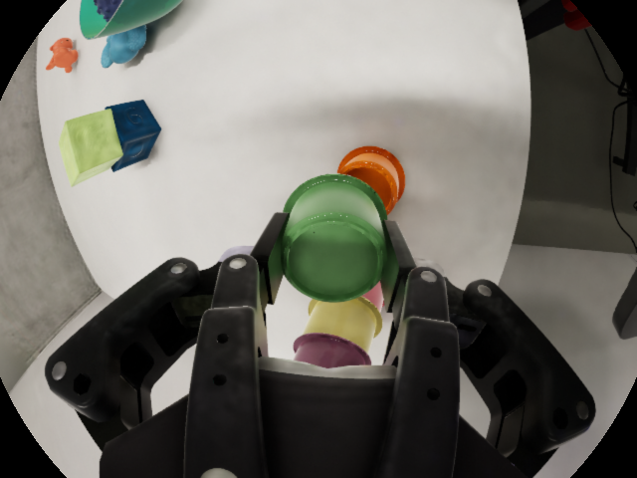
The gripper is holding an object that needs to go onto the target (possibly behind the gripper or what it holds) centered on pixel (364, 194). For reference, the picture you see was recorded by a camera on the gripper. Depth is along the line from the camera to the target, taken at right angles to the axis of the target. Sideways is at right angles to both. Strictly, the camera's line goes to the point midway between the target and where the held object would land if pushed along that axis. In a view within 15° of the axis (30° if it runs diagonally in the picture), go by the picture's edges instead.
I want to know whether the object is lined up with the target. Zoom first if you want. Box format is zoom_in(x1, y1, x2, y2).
zoom_in(250, 130, 410, 290)
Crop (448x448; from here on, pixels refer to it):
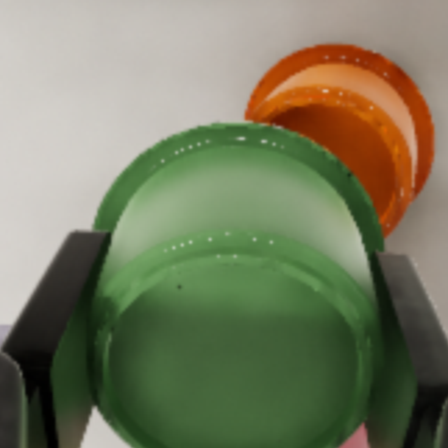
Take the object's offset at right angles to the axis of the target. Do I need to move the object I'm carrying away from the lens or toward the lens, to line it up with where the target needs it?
I need to move it toward the lens.
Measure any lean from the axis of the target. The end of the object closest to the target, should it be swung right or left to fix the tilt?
It should be swung right.
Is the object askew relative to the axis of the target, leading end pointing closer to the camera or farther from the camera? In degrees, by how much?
7° farther
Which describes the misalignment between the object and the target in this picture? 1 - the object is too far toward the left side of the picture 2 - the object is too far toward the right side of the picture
1
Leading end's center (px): (237, 264)
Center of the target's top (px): (319, 179)
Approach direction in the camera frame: [0.32, -0.49, 0.81]
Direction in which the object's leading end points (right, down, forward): [0.08, -0.50, 0.86]
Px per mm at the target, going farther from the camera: 4.2
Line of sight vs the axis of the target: 21°
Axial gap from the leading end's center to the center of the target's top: 3.1 cm
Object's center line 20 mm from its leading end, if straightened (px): (204, 319)
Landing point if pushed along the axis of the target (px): (273, 203)
